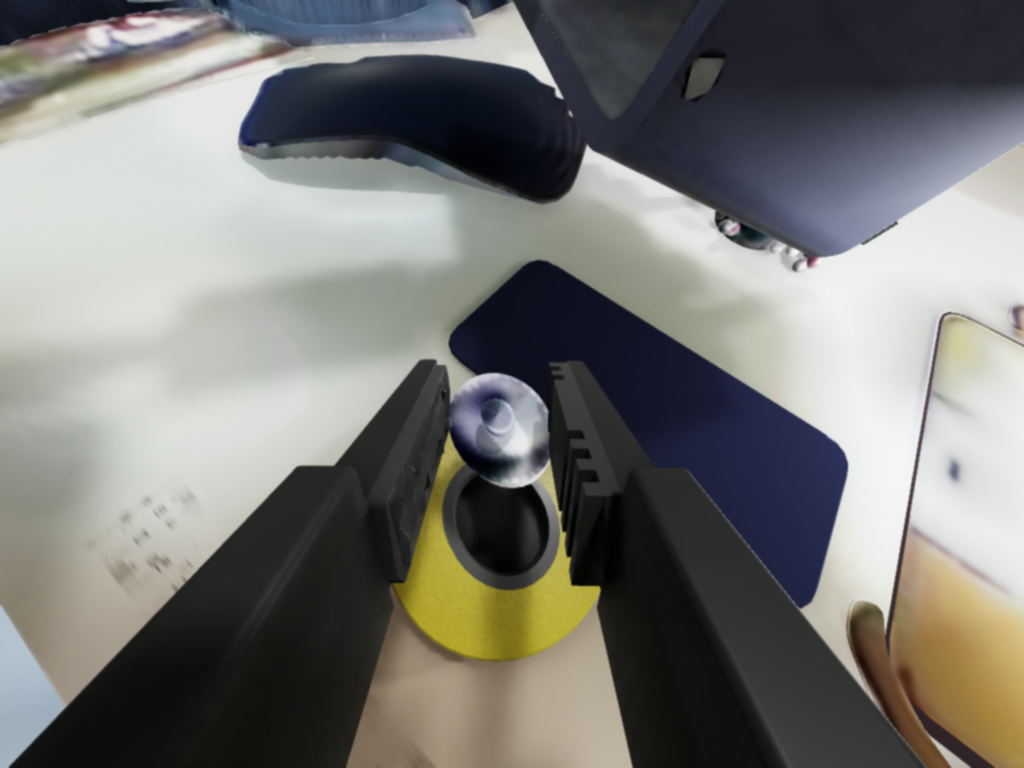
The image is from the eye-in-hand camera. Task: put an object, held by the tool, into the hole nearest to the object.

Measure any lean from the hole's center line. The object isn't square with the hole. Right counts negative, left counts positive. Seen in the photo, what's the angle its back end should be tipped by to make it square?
-4.9°

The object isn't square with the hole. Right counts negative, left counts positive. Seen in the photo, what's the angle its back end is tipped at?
4.9°

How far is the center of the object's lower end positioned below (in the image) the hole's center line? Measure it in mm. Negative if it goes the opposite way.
-16.8

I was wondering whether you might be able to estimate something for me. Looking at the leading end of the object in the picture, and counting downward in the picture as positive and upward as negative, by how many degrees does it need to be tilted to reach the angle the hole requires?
+6.7°

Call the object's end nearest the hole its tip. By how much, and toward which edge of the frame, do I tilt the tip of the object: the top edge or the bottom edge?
6.7° toward the bottom edge
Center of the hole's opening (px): [501, 517]
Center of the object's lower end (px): [504, 435]
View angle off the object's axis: 9.6°

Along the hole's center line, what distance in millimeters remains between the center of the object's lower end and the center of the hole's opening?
Hard to tell from nearly end-on: about 20 to 31 mm. A side view would help.
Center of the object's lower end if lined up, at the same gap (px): [507, 512]
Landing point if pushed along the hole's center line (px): [499, 458]
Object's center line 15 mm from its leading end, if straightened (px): [508, 413]
